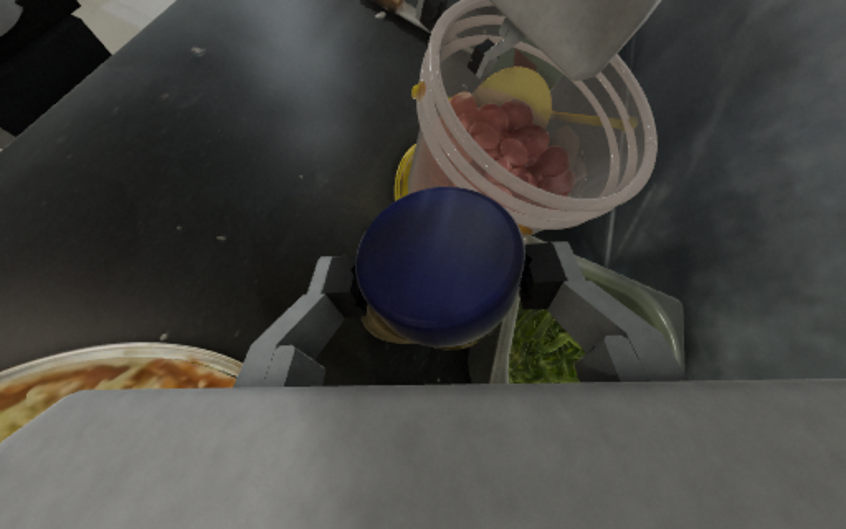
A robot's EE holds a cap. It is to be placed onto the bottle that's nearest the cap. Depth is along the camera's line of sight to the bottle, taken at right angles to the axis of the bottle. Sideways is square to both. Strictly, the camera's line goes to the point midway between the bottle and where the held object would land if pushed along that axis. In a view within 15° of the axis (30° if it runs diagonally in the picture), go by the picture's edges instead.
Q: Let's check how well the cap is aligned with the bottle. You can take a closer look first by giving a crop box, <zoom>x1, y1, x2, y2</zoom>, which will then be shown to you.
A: <zoom>310, 150, 590, 430</zoom>
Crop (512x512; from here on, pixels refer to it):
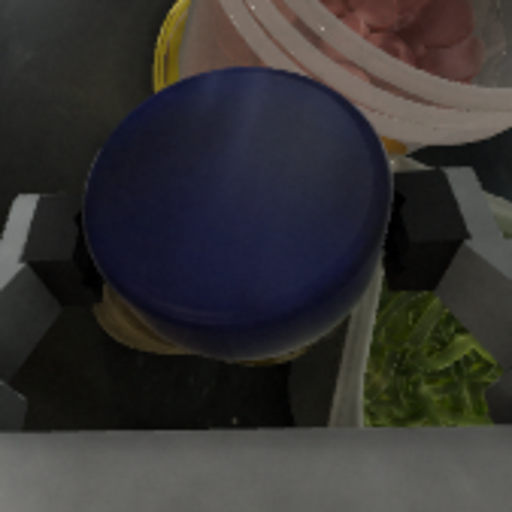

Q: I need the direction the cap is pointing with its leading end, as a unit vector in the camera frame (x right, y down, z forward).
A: [0.18, 0.50, 0.85]

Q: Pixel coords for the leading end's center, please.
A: (240, 225)

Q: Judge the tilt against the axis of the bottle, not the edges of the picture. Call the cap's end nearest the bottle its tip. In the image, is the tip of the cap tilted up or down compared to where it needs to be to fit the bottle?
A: down

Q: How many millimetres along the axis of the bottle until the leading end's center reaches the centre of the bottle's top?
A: 23 mm

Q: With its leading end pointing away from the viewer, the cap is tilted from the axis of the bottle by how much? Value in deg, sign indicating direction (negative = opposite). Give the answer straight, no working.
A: 15.0

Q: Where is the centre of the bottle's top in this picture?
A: (279, 255)

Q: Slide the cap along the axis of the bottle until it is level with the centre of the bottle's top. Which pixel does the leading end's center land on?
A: (212, 246)

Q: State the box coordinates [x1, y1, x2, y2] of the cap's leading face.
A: [113, 122, 381, 361]

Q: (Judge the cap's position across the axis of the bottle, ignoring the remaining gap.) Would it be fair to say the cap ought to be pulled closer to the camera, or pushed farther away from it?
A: pushed

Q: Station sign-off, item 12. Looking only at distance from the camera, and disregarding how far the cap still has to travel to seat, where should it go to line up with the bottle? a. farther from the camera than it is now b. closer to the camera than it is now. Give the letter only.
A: a

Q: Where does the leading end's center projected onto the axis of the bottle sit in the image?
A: (320, 237)
